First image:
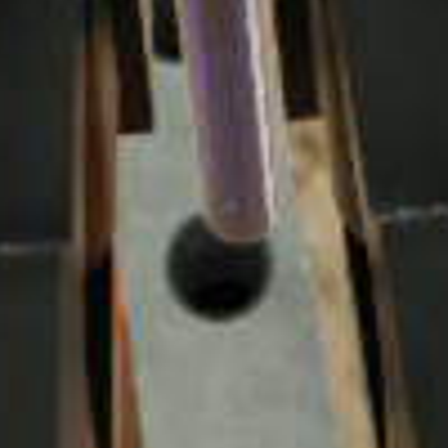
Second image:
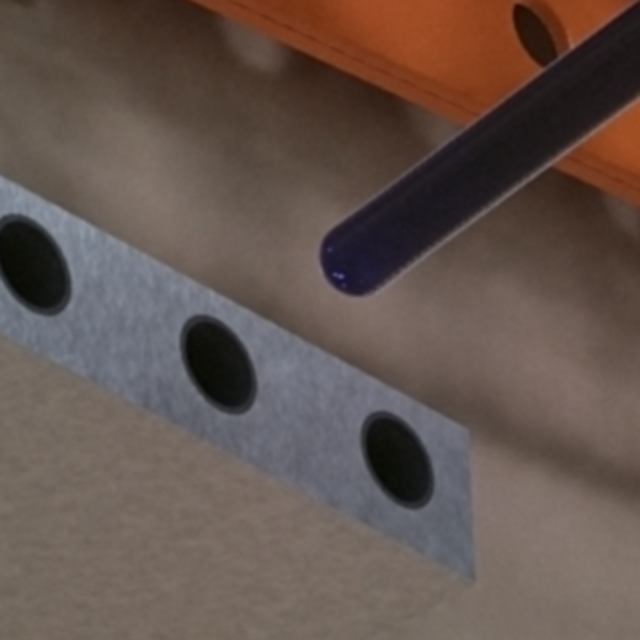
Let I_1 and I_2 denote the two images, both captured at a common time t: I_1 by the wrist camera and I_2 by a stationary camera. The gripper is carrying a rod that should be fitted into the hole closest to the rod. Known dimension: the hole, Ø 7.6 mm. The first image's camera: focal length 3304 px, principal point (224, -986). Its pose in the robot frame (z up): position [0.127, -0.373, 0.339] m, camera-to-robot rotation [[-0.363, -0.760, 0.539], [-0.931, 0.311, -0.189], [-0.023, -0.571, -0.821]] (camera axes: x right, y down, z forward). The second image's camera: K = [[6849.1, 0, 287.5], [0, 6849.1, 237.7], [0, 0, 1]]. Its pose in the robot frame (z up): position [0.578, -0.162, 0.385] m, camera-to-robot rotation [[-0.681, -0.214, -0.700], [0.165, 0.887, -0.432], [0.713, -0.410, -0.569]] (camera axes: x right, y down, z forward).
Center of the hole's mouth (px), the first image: (219, 264)
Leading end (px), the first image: (243, 215)
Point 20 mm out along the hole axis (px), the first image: (212, 196)
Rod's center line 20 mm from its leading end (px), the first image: (231, 102)
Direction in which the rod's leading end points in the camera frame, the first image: [0.05, 0.68, 0.73]
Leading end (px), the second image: (334, 275)
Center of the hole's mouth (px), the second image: (218, 364)
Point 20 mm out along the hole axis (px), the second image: (398, 263)
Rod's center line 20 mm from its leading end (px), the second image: (492, 157)
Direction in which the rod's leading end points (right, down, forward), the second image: [-0.61, 0.46, 0.65]
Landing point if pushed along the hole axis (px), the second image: (217, 341)
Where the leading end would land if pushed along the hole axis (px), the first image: (246, 259)
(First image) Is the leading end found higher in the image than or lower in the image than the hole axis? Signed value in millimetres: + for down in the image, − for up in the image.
-0.4
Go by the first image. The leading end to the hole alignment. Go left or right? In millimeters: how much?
2.2 mm left
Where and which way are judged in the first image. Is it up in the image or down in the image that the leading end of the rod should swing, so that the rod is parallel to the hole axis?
Up
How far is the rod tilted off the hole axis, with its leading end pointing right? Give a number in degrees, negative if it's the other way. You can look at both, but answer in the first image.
1.4
